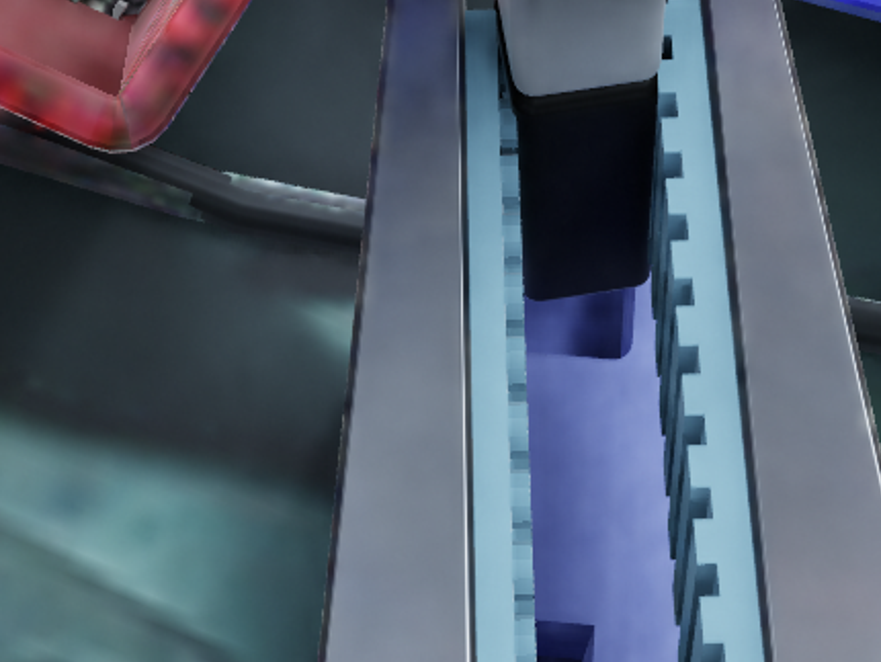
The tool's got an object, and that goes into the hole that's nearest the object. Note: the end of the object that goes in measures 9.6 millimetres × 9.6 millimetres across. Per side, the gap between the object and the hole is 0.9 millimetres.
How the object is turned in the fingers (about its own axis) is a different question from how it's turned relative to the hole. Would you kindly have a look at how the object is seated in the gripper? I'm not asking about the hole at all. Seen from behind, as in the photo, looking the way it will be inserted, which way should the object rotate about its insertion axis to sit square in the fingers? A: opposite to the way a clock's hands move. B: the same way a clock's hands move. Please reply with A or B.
B
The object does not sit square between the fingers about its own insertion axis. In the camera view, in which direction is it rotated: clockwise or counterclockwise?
Counterclockwise
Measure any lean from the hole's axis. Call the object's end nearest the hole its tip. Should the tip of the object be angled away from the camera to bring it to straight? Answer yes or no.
yes
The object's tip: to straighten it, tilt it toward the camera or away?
Away, by 4°.
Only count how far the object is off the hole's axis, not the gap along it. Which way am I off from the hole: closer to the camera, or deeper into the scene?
Closer to the camera.
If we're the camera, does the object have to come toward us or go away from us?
away from us
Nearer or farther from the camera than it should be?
nearer
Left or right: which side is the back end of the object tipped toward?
Left
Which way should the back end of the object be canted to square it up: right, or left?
It should be canted right.
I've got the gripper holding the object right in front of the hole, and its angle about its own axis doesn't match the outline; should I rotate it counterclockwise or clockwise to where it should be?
Rotate it 13° clockwise.
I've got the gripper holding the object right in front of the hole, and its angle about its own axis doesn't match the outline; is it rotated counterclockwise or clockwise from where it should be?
It's rotated 13° counterclockwise from where it should be.
